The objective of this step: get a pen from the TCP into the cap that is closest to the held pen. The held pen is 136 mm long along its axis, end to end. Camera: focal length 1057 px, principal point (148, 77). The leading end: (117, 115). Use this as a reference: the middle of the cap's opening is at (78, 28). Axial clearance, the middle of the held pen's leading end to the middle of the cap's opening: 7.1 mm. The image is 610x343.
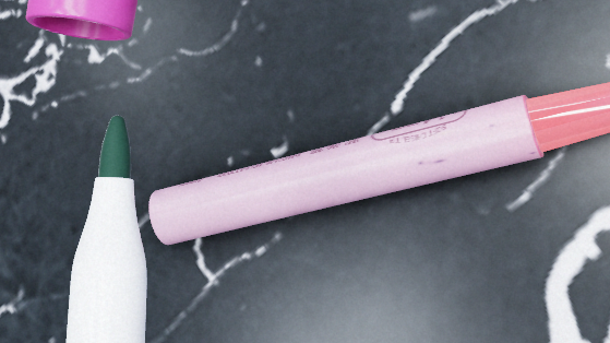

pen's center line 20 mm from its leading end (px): (107, 304)
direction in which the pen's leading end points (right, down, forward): [0.05, -0.99, 0.16]
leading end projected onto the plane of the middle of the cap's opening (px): (127, 50)
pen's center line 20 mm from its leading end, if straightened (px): (89, 302)

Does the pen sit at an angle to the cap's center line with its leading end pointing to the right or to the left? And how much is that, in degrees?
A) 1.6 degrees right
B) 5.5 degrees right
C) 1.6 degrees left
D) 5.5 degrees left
D

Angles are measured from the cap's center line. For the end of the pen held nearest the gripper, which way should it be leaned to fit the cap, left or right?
left

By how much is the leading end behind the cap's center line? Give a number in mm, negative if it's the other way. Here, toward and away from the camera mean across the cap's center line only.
8.8

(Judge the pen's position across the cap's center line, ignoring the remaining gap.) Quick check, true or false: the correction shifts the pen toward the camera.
True

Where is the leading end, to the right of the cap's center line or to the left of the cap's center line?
right
